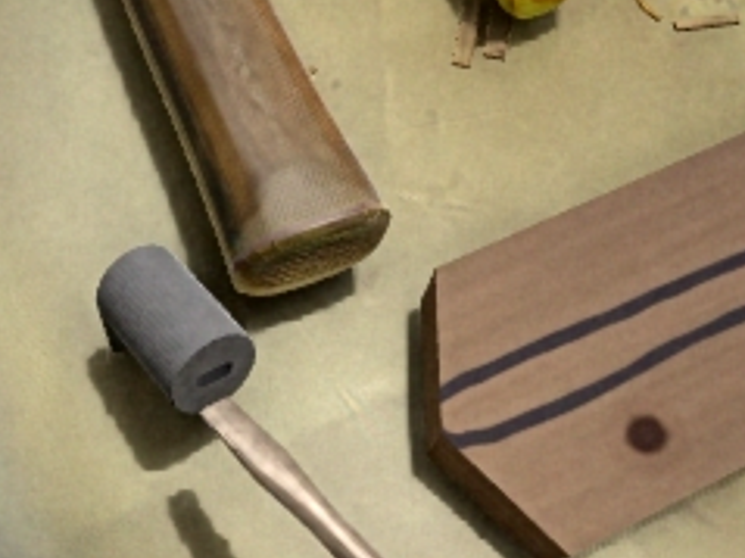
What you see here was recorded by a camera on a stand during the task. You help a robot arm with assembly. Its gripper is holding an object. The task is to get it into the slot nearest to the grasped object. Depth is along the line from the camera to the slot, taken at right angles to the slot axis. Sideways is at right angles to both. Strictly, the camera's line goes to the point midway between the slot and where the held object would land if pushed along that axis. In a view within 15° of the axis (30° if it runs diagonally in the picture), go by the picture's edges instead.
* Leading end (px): x=214, y=406
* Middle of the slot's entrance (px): x=214, y=375
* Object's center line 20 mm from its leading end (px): x=277, y=472
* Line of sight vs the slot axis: 56.2°
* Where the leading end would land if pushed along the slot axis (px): x=188, y=374
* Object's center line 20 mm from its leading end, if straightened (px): x=274, y=476
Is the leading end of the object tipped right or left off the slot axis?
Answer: Left
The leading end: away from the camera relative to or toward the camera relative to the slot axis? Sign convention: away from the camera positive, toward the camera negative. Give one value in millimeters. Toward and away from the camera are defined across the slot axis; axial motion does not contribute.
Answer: -6.4
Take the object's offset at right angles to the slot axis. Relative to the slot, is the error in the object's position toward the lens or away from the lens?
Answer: Toward the lens
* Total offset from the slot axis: 7.5 mm
